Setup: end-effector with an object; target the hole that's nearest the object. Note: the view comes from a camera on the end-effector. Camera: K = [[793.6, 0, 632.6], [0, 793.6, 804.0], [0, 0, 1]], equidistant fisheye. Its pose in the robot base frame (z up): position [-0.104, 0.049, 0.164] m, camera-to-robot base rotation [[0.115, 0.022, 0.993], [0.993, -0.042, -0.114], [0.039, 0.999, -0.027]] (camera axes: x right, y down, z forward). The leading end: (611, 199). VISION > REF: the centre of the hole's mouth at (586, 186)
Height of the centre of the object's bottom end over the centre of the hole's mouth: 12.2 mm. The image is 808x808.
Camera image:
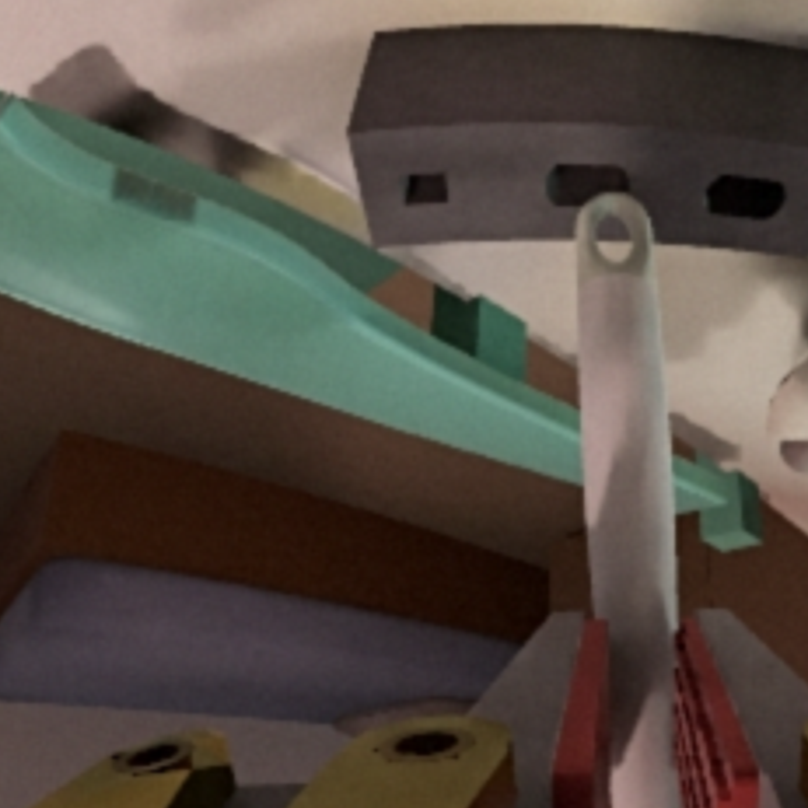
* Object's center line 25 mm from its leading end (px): (617, 298)
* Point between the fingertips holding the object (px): (641, 696)
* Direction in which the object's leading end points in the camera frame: [-0.05, -1.00, 0.02]
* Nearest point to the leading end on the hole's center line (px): (587, 226)
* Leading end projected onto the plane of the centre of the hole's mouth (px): (609, 158)
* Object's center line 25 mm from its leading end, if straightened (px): (615, 297)
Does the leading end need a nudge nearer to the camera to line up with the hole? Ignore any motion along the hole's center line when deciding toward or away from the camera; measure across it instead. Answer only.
No
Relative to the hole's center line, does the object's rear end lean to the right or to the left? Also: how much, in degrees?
0.9° right
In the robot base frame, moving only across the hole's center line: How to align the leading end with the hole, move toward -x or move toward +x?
+x
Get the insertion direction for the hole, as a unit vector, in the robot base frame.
[0.00, 0.00, -1.00]
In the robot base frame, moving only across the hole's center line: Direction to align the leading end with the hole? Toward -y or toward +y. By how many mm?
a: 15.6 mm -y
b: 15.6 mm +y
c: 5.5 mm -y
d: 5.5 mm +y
c
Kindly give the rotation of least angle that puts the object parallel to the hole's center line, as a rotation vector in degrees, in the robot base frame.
[1, -1, 0]
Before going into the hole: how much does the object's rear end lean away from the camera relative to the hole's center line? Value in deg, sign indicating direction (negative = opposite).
+0.6
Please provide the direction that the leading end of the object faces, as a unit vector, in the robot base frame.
[-0.01, -0.01, -1.00]
